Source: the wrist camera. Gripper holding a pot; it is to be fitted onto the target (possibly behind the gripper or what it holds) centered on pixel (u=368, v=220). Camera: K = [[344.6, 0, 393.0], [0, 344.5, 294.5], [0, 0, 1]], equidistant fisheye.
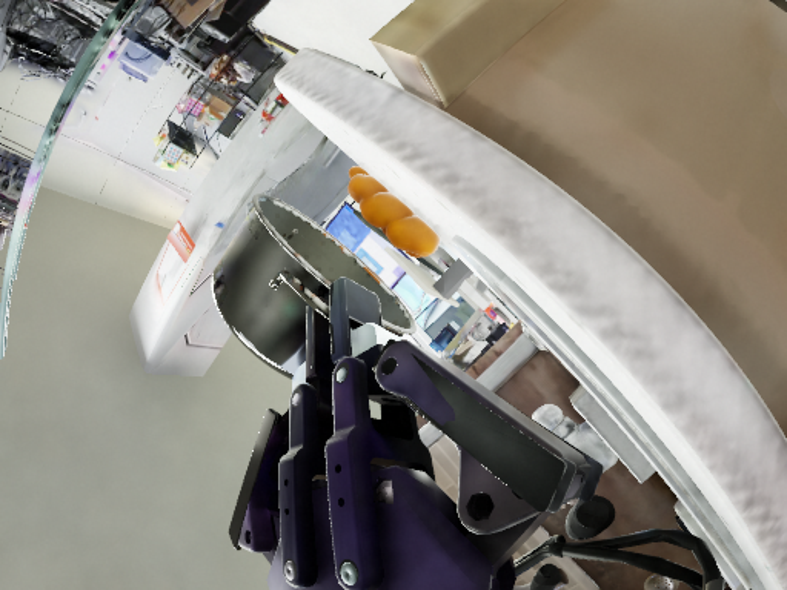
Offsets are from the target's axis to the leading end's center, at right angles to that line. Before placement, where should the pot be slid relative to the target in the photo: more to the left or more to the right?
It should be slid more to the left.
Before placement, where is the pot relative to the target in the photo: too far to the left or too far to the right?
It's too far to the right.
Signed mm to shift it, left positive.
1.6 mm
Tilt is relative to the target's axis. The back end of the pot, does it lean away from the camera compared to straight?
No
